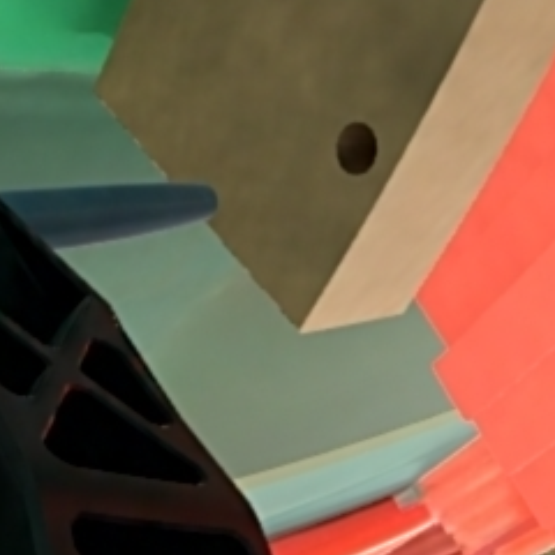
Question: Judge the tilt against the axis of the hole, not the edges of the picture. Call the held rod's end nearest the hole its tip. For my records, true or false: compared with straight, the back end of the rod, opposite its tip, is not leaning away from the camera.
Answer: True

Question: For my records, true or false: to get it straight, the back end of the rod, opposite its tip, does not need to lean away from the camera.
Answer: False

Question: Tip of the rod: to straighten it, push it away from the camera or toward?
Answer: Toward

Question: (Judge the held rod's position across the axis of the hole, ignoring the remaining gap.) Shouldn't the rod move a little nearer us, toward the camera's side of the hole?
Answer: No

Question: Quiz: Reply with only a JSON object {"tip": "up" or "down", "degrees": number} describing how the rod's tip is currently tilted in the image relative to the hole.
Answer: {"tip": "up", "degrees": 2}

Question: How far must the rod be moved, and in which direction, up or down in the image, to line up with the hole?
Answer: 7.1 mm up

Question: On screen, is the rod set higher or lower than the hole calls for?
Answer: lower
